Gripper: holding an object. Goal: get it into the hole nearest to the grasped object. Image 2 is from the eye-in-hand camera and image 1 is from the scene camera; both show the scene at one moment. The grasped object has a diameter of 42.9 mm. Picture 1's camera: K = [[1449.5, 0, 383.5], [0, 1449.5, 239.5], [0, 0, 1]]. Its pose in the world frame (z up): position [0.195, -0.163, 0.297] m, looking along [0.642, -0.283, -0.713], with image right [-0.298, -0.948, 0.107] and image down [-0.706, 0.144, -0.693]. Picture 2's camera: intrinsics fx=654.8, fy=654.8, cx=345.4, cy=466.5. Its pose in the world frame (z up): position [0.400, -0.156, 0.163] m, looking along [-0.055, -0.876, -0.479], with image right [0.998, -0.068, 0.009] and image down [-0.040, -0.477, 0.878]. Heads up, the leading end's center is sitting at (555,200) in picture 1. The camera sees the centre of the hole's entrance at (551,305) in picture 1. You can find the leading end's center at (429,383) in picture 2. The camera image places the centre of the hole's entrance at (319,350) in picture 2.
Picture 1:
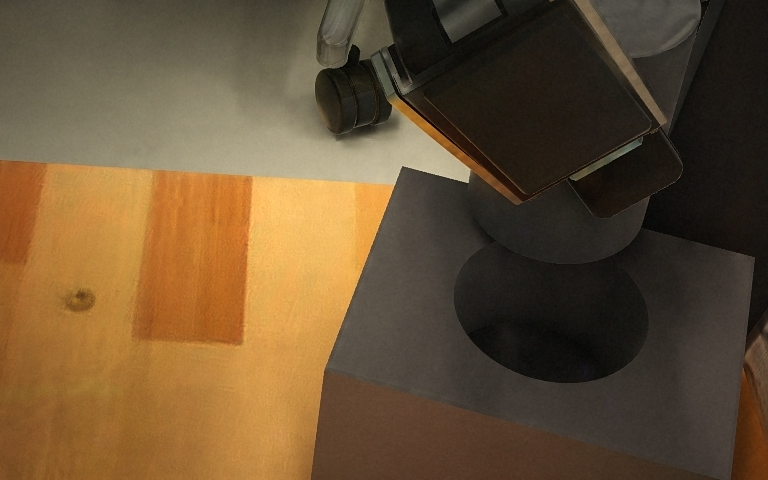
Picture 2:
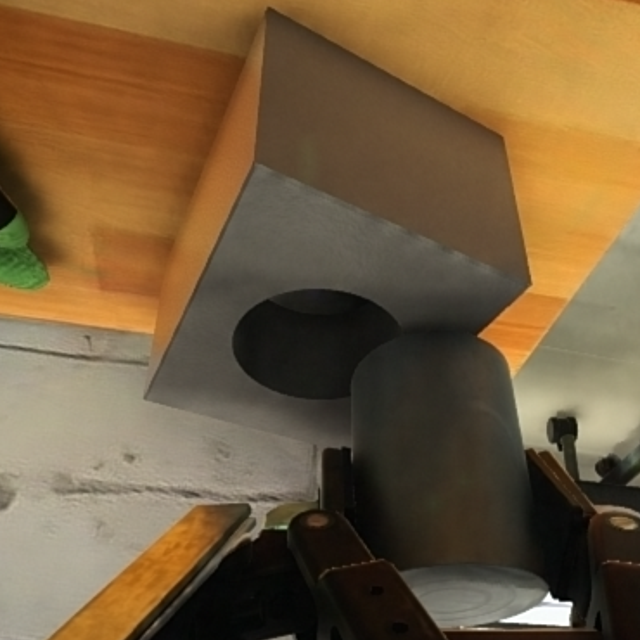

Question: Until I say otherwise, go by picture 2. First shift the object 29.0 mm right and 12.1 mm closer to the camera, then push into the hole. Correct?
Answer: Not yet. That move goes the wrong way. Tilt the object's rear end 2° farther from the camera, pivoting on its leading end. Shift the object 29.0 mm left and 12.1 mm closer to the camera. Then slide it straight in.
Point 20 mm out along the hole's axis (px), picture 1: (568,244)
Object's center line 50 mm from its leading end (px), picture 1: (591,35)
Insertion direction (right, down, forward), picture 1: [-0.11, 0.69, 0.71]
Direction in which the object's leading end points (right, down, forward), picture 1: [-0.07, 0.69, 0.72]
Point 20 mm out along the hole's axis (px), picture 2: (318,415)
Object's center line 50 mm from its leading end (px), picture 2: (446,554)
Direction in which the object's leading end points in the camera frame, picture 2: [-0.01, -0.86, 0.51]
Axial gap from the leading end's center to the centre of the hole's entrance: 3.4 mm
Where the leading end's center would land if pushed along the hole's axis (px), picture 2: (428,373)
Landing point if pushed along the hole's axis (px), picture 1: (552,210)
